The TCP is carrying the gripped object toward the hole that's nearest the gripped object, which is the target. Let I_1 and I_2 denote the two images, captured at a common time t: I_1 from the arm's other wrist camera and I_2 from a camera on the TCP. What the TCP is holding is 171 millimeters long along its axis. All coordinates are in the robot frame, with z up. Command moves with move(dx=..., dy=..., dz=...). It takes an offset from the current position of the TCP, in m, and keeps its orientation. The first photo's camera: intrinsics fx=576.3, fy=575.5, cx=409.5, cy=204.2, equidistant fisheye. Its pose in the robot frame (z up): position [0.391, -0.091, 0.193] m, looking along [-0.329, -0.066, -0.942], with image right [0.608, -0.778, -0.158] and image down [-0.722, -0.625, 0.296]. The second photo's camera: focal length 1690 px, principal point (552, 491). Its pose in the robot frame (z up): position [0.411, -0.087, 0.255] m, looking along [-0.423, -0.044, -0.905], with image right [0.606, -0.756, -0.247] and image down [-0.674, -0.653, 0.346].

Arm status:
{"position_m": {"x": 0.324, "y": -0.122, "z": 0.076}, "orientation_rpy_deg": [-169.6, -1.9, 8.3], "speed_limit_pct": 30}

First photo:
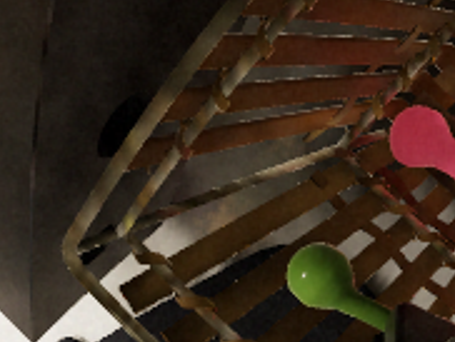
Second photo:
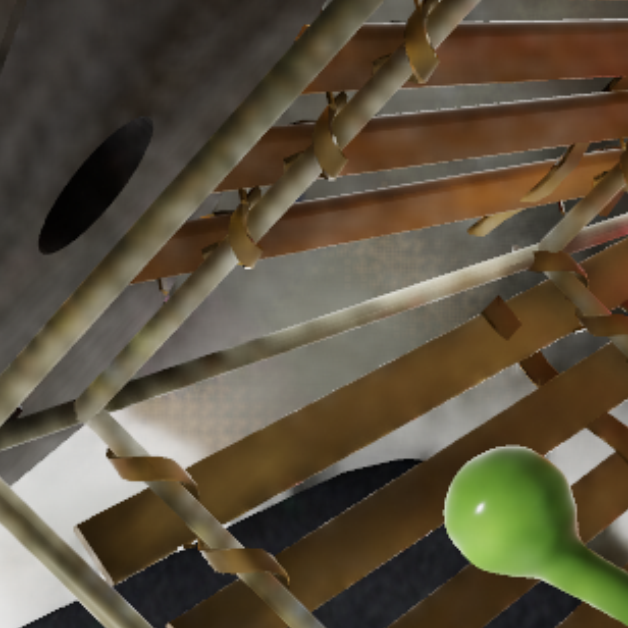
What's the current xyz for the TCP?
{"x": 0.324, "y": -0.122, "z": 0.076}
